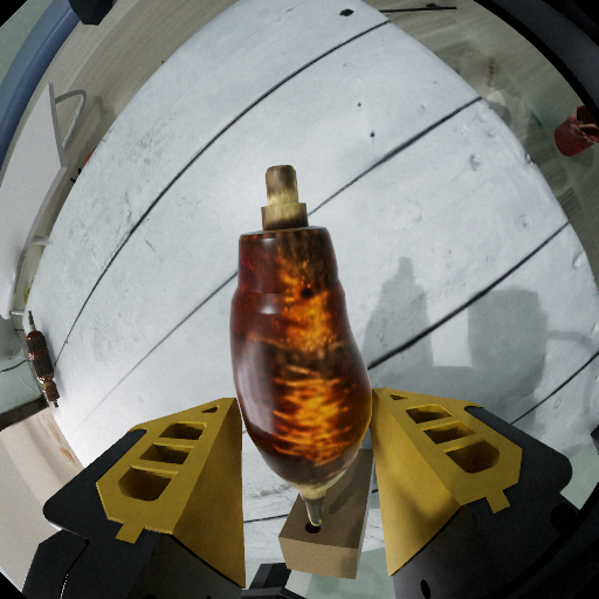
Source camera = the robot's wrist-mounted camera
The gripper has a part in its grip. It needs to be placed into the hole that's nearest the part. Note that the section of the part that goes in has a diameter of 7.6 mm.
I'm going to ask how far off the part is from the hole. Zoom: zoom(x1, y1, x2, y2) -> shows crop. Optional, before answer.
zoom(250, 450, 370, 570)
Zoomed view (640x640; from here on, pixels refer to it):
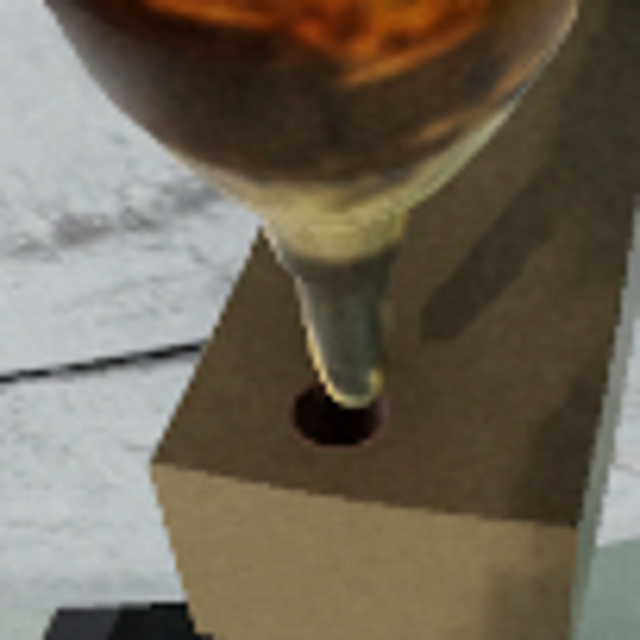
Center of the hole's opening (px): (339, 412)
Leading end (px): (356, 384)
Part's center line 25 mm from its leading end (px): (338, 260)
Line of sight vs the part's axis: 27 degrees
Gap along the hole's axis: 4.6 mm
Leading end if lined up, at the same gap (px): (336, 386)
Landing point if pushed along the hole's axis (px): (359, 410)

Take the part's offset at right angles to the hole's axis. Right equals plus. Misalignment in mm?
1.9 mm

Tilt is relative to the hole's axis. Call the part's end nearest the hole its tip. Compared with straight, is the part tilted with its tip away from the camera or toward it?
It's tilted with its tip away from the camera.
